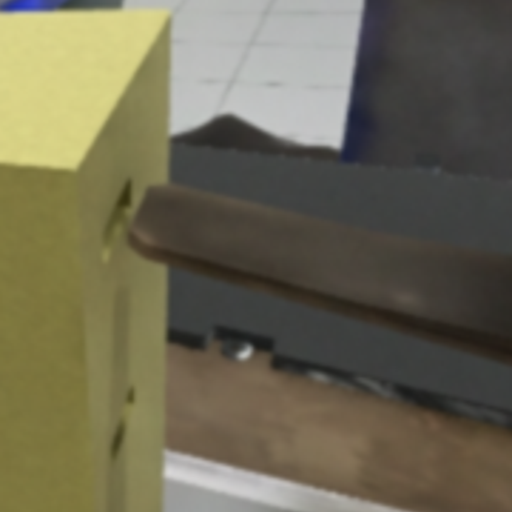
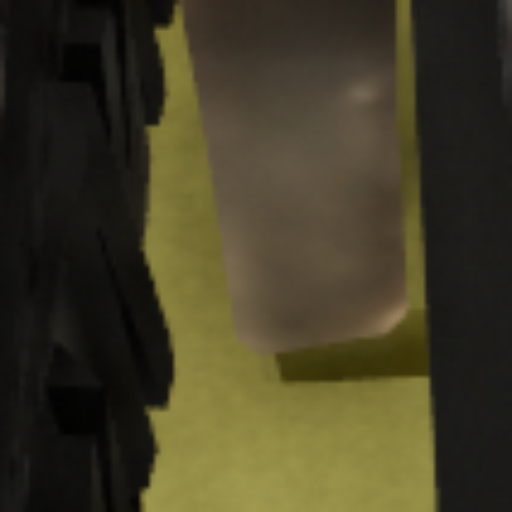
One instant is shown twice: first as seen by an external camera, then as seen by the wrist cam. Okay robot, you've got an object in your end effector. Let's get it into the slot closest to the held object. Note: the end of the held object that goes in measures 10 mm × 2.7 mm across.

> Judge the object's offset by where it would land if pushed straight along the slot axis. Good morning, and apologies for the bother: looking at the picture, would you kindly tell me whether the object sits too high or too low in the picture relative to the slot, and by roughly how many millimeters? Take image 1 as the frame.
Too high, by 0.7 mm

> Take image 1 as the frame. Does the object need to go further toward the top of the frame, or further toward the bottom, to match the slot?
Further toward the bottom

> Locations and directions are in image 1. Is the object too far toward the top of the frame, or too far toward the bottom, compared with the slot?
Too far toward the top

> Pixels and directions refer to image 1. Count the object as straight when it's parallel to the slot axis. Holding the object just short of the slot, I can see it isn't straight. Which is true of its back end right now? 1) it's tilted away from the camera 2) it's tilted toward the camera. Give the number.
1

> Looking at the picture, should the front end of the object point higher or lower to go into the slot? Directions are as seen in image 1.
lower

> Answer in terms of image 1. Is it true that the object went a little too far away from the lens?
Yes

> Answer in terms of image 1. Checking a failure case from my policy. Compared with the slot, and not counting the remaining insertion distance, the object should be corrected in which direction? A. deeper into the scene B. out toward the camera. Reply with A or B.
B
